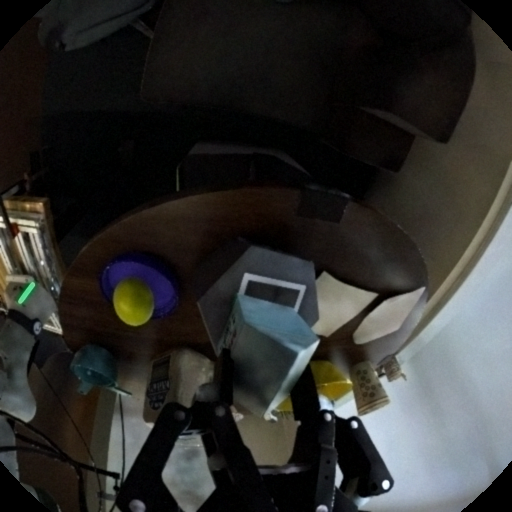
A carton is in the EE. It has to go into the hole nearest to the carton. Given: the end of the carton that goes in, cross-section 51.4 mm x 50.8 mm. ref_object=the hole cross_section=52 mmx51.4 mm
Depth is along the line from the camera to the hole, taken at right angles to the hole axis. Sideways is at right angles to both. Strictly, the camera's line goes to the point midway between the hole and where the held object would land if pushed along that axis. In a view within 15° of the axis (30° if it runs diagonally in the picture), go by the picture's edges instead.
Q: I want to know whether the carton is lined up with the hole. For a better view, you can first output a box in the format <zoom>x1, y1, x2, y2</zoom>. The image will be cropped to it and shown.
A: <zoom>160, 210, 380, 430</zoom>
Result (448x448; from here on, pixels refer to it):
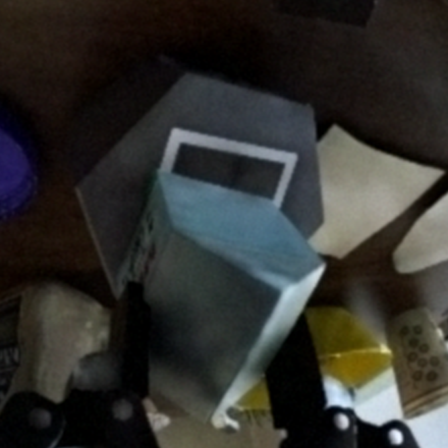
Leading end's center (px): (193, 240)
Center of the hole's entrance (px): (217, 210)
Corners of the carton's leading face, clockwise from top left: (155, 166), (271, 199), (227, 300), (116, 277)
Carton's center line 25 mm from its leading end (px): (205, 271)
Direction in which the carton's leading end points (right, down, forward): [-0.17, -0.16, 0.97]
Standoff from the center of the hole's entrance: 7.1 mm
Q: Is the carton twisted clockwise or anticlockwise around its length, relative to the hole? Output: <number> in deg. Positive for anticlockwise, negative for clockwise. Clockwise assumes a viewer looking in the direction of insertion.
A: -3
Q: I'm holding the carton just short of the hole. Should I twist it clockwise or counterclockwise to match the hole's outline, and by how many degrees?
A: Counterclockwise, 3 degrees.
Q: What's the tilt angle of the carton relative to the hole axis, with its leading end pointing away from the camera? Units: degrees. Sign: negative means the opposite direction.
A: 8
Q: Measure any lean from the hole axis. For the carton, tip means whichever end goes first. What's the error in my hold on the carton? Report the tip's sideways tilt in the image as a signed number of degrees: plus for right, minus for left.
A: 8°
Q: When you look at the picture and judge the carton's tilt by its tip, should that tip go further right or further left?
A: The tip should go further left.
